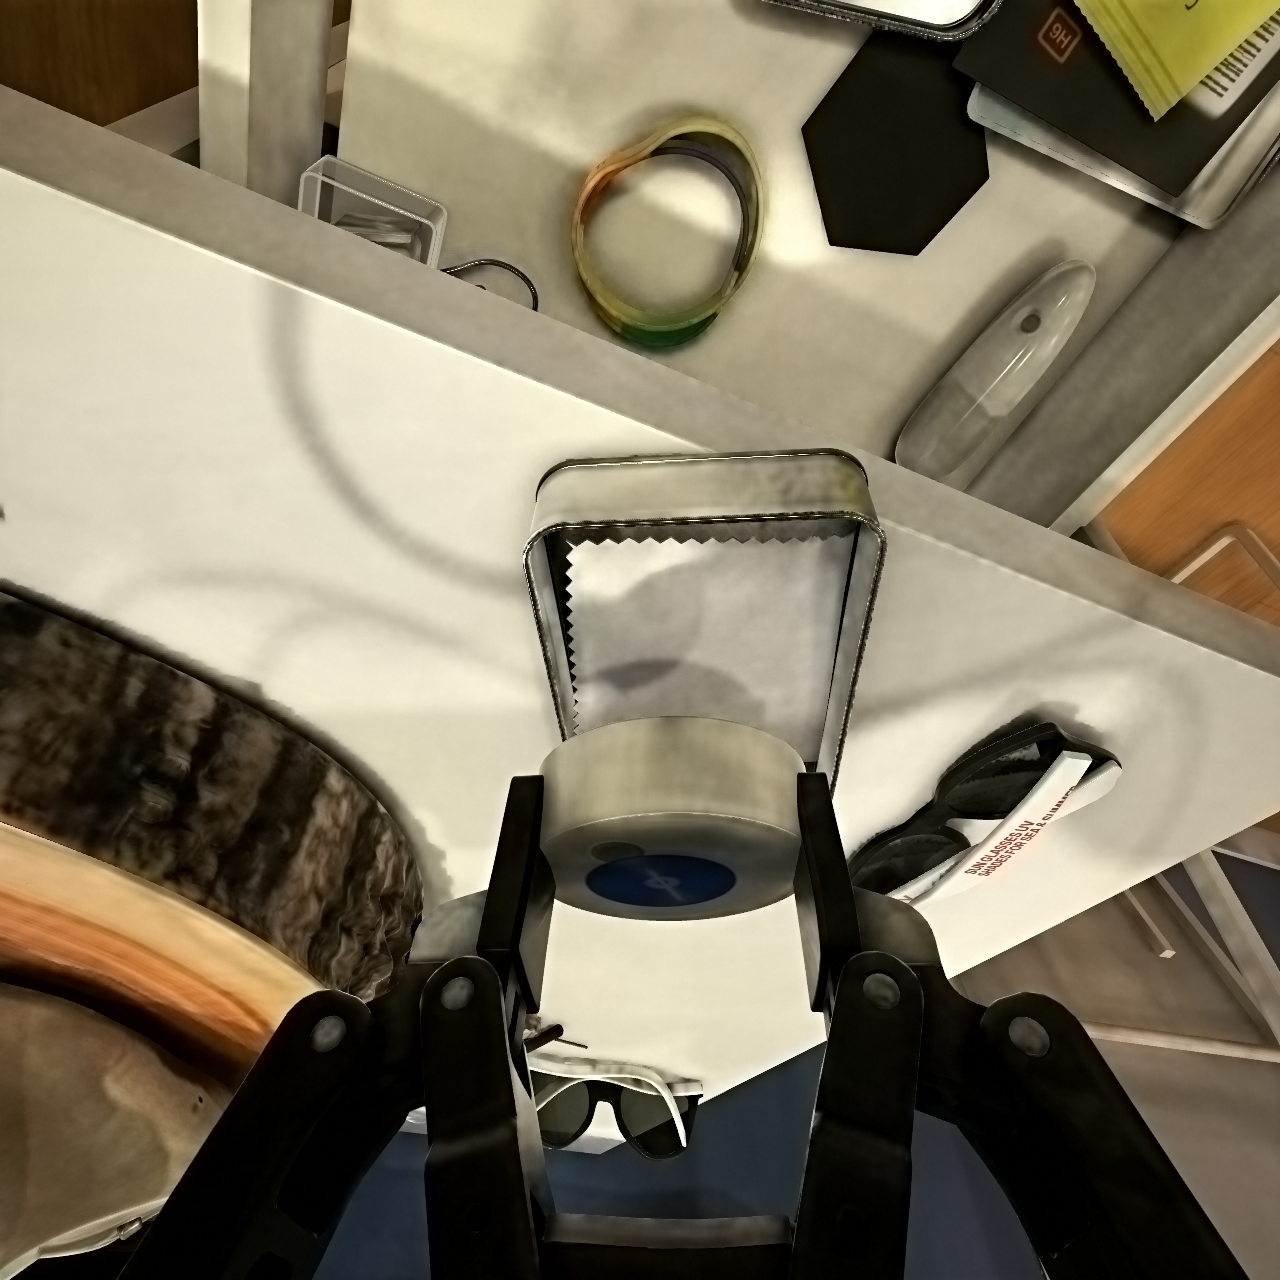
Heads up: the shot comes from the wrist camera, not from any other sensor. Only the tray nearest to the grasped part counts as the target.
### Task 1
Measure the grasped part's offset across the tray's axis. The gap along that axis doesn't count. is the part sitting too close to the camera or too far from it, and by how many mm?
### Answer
too close to the camera, 34.7 mm

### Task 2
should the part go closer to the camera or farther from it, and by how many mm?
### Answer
farther from the camera, 34.7 mm

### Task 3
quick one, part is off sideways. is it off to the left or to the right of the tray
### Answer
to the left

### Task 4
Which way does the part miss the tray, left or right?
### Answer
left

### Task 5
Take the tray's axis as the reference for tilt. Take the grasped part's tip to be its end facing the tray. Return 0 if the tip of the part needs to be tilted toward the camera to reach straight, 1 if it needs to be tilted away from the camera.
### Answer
1
